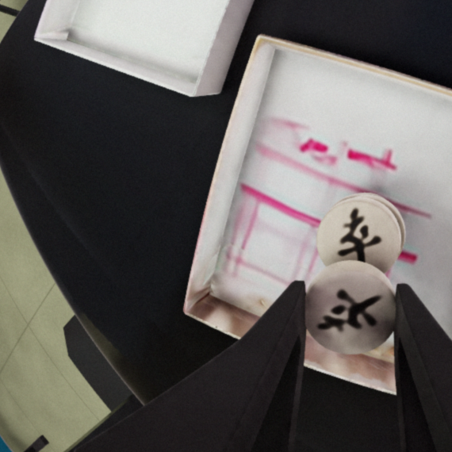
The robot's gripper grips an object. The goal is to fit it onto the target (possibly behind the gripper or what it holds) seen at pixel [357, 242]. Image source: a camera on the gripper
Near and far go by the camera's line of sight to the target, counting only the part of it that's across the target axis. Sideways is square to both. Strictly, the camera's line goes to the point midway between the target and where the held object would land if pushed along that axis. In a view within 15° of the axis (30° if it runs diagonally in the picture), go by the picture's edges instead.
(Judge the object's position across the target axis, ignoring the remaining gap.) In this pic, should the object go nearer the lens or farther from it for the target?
Nearer
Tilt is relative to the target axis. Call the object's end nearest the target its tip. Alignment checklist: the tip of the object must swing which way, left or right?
right
